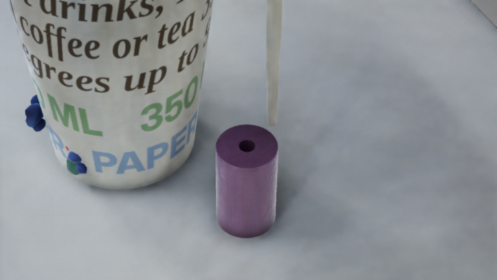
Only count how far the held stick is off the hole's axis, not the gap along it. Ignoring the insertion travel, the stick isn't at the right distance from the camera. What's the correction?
Bring it closer to the camera.

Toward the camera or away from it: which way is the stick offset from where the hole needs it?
Away

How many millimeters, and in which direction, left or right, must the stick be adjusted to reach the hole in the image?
8.6 mm, left
